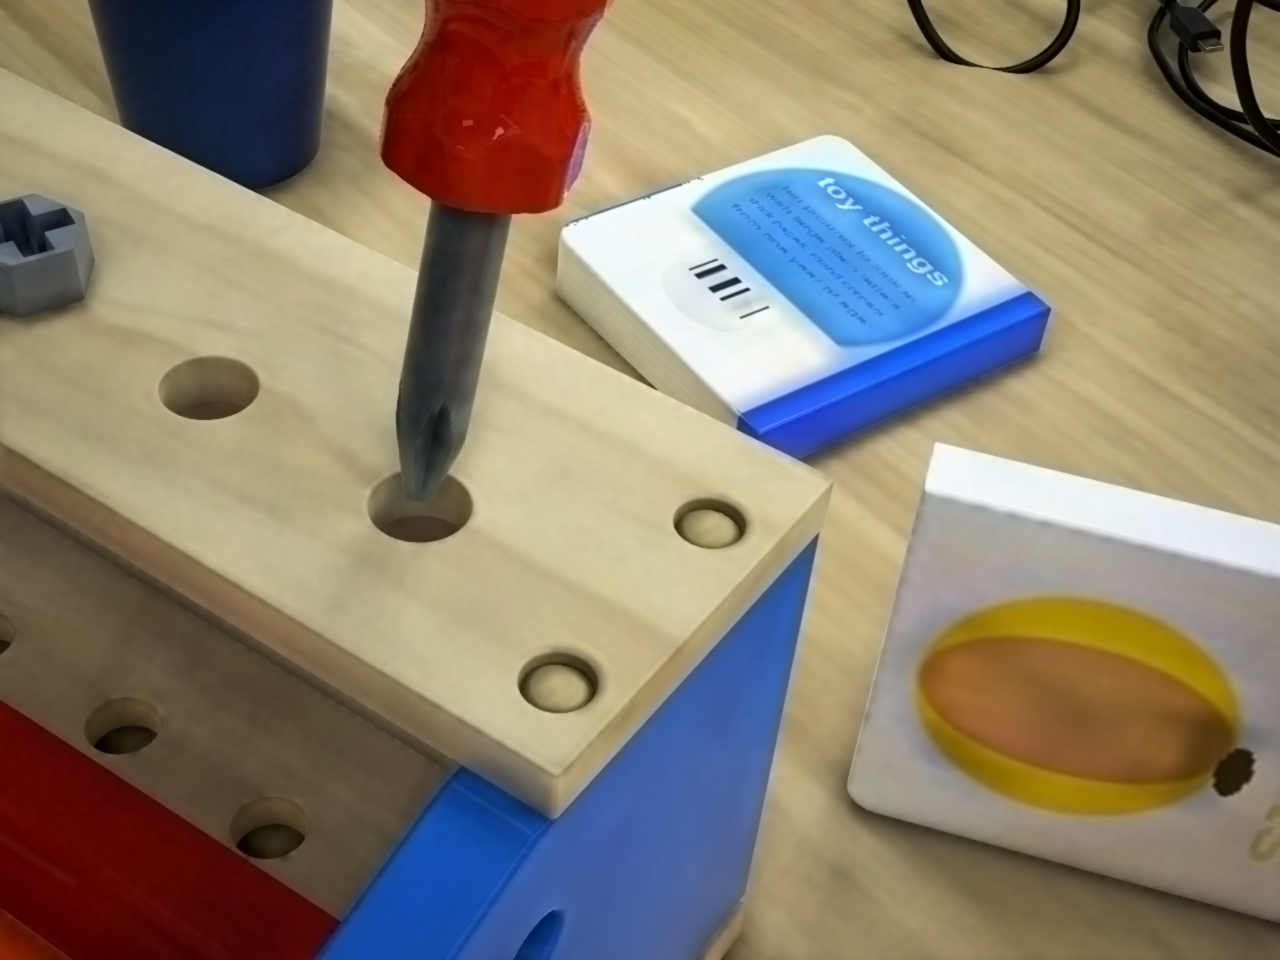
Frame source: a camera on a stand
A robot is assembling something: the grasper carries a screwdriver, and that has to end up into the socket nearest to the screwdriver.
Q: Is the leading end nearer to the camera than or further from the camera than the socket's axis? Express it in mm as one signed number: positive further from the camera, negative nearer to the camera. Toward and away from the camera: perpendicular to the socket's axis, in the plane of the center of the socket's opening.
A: -1

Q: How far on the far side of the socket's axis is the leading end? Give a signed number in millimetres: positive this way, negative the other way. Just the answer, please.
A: -1

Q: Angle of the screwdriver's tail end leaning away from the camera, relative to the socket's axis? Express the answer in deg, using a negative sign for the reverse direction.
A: +5

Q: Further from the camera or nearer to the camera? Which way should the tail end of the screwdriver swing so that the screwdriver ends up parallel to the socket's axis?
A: nearer

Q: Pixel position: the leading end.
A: (417, 494)

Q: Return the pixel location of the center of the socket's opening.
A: (419, 504)

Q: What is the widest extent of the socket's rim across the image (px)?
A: 104

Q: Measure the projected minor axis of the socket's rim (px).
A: 72

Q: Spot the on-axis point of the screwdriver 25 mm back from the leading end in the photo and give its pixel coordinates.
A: (445, 349)

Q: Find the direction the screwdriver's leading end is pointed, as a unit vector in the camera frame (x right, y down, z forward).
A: [-0.22, 0.78, 0.59]

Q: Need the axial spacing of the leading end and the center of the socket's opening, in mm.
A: 2

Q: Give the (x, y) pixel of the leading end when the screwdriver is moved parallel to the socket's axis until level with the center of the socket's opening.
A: (417, 507)

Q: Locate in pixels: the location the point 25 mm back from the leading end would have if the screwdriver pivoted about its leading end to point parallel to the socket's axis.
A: (417, 356)
